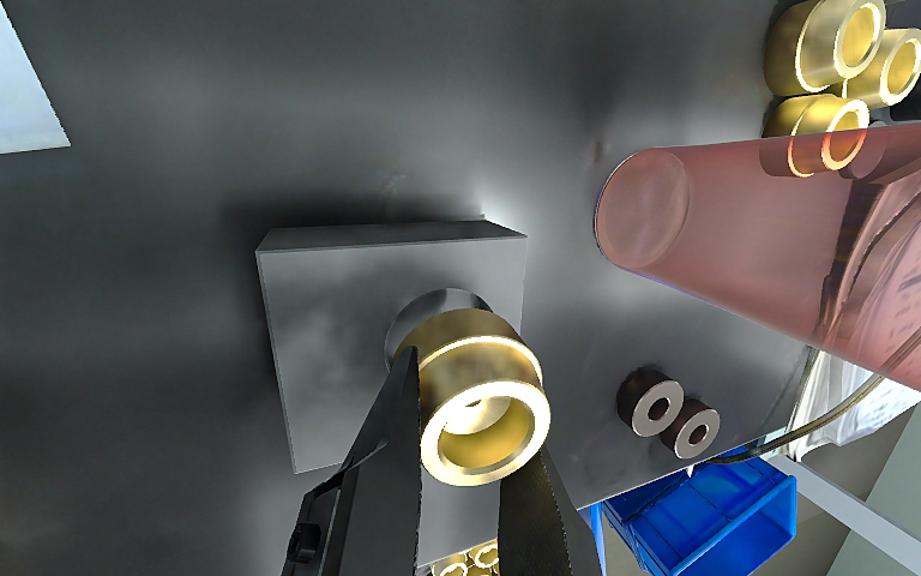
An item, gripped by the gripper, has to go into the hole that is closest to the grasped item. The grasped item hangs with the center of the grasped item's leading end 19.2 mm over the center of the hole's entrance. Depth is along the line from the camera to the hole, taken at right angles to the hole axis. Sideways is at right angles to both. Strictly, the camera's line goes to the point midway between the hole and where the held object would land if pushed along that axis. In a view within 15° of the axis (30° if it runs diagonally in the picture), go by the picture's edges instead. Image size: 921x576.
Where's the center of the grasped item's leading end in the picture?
[458, 367]

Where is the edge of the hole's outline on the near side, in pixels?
[414, 299]

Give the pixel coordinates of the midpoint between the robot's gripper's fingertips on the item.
[466, 377]

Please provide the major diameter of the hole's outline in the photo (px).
120 px

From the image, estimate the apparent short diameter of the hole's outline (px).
100 px

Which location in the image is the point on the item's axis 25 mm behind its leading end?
[485, 430]

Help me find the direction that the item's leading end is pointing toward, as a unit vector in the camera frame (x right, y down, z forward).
[-0.26, -0.41, 0.88]

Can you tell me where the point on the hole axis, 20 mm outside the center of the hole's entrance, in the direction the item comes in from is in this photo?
[464, 375]

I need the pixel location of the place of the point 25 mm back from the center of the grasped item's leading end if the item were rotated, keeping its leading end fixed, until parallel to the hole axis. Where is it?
[493, 421]

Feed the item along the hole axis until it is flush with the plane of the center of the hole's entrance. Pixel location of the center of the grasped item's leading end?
[439, 339]

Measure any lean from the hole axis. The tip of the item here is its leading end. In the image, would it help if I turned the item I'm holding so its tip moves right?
No

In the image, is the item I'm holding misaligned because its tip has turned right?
Yes

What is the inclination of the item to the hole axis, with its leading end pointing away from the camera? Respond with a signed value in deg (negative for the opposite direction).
-2

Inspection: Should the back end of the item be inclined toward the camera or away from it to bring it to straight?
The back end should be inclined 2° toward the camera.

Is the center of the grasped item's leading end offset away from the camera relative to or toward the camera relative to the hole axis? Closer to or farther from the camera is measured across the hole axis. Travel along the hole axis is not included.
toward

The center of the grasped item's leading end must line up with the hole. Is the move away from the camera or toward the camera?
away
